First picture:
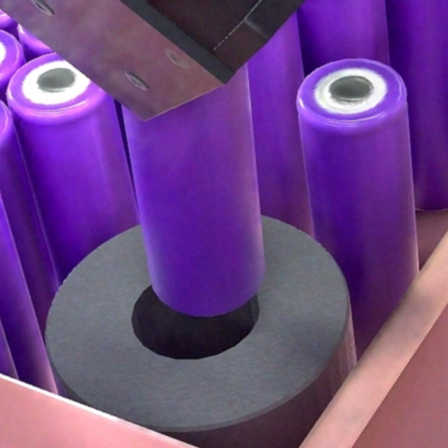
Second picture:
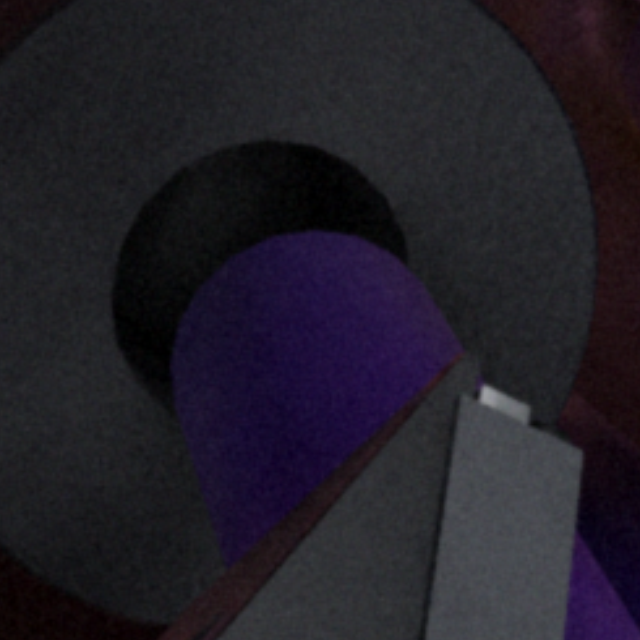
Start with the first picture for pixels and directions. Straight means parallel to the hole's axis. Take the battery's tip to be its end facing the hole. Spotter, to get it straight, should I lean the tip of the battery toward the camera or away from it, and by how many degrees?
Toward the camera, 5.9°
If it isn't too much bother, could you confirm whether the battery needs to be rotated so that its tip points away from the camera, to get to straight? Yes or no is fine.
No
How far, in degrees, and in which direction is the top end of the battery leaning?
2.1° to the right
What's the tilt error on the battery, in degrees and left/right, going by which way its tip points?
2.1° left
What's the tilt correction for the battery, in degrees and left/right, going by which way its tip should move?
2.1° right
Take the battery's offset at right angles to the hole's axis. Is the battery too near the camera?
No
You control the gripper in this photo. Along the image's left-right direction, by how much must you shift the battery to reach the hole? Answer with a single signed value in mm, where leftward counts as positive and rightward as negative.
+3.0 mm
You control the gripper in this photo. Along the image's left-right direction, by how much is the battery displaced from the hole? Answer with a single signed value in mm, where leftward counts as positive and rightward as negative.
-3.0 mm
